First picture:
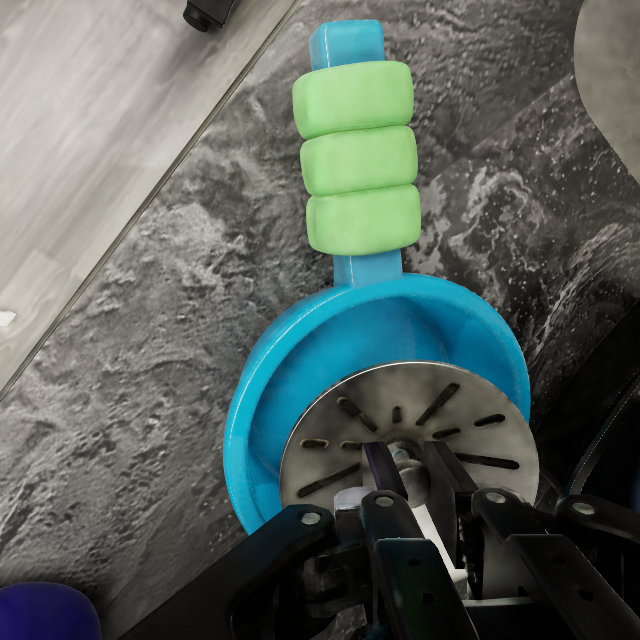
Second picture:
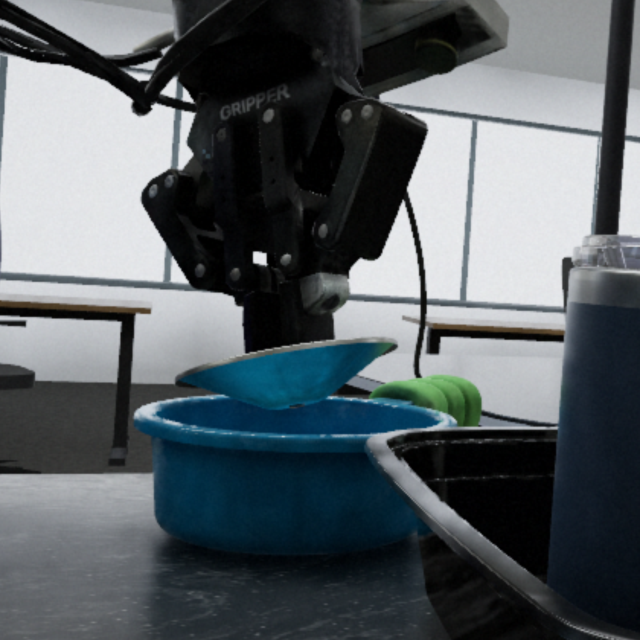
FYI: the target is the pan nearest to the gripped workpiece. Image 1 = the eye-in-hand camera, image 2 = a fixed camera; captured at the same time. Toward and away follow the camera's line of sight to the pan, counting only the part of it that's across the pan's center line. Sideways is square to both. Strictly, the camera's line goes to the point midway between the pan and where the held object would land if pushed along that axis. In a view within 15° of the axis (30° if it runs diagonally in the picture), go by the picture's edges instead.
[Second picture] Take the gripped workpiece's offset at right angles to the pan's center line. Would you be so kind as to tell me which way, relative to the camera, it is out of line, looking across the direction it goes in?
Toward the camera
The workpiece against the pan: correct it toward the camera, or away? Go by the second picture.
away
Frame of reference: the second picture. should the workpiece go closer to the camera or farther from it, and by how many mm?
farther from the camera, 4 mm
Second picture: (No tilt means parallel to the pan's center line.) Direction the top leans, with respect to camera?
Away from the camera.
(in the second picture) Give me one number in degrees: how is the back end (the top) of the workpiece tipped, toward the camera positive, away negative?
-12°
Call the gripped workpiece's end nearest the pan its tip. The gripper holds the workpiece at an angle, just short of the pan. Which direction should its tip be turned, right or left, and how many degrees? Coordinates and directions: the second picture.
Left, 13 degrees
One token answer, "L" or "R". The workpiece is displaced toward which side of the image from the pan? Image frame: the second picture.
L
